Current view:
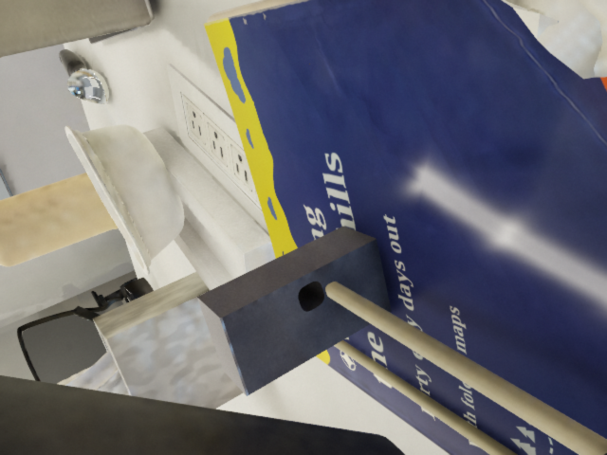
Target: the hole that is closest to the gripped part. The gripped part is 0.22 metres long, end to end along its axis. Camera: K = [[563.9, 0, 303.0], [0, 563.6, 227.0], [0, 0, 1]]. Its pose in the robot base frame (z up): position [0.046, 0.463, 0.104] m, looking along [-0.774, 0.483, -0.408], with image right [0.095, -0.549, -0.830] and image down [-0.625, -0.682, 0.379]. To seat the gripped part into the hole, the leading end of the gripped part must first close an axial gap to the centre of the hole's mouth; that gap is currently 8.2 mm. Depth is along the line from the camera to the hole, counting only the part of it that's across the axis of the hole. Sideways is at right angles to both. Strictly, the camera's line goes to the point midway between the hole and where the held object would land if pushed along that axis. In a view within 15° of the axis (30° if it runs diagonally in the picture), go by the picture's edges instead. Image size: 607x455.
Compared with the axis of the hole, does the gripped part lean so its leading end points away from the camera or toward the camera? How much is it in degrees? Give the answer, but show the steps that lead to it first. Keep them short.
If it were straight, the gripped part would be seen about 39° from end-on
It's seen about 33° from end-on
Its rear end leans 39 - 33 = 6° toward the camera, so its leading end points away from the camera
Final answer: Away, 6°
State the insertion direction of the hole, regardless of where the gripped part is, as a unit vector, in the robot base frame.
[-0.56, 0.83, 0.00]
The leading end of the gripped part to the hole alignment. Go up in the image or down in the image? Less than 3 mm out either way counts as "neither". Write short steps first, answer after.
Leading end at [332, 289], hole at [311, 296]
Gap along the axis ≈ 8.2 mm
Pushed straight in, it lands at [319, 282]
Its miss has a component of 16.5 px up in the image
Scale that way ≈ 2.86 px/mm
Offset = 16.5 / 2.86 = 5.8 mm
Final answer: Down
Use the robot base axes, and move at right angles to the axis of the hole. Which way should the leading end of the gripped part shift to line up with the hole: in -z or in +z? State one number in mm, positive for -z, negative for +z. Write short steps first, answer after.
Move down in the image ≈ 5.8 mm, along [-0.52, -0.35, 0.78]
Move away from the camera ≈ 0.1 mm, along [-0.65, -0.43, -0.63]
z: 5.8 × 0.78 + 0.1 × -0.63 = 4.5 mm
Final answer: -4.5
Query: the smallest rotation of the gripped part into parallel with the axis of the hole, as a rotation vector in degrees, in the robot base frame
[4, 2, -4]
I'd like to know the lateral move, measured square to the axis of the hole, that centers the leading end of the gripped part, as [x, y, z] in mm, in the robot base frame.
[-3.1, -2.0, 4.5]
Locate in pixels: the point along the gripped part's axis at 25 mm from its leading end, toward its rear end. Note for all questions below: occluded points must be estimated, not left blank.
[371, 313]
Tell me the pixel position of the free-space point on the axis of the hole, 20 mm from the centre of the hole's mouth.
[343, 316]
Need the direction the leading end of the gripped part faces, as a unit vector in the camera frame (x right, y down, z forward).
[-0.43, -0.19, 0.88]
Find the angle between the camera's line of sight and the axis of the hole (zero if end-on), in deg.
38°
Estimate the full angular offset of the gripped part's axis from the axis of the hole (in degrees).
6°
